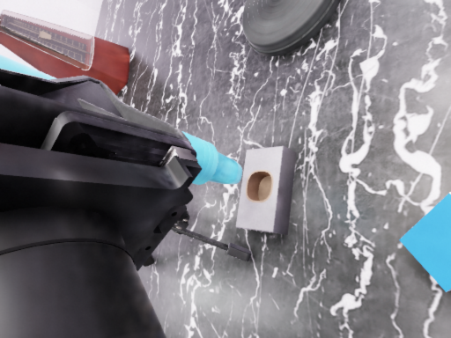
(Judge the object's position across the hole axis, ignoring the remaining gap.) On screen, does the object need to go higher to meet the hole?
No
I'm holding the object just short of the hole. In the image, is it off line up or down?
up
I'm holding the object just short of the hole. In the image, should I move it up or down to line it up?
down
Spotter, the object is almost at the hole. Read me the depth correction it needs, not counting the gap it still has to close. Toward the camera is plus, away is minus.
+4 mm
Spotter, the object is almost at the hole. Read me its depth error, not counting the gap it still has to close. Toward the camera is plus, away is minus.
-4 mm
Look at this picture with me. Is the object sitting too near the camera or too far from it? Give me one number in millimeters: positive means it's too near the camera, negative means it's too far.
-4 mm
